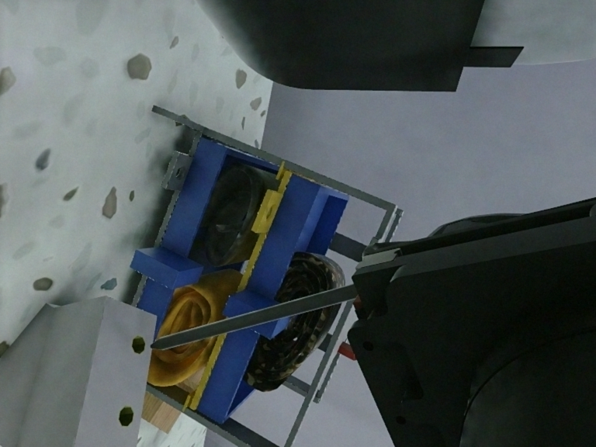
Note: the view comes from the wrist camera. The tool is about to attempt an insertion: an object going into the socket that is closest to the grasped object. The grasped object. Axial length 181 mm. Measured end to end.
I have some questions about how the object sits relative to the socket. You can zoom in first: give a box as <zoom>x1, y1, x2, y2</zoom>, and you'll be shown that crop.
<zoom>100, 290, 200, 390</zoom>
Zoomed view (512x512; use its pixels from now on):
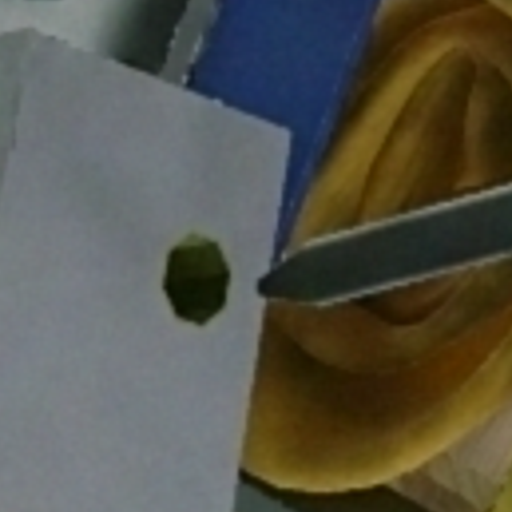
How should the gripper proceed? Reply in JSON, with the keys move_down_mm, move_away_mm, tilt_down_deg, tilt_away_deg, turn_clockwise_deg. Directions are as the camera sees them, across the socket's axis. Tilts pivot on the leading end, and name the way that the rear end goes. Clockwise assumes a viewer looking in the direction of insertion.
{"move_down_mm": -1.9, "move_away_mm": 3.3, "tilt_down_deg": 4, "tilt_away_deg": 0, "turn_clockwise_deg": 0}
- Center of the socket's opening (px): (197, 279)
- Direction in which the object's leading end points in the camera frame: [-0.87, 0.31, 0.38]
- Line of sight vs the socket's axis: 45 degrees
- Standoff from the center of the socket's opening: 1.20 cm
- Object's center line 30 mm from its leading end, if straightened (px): (495, 249)
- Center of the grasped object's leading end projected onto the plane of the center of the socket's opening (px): (175, 302)
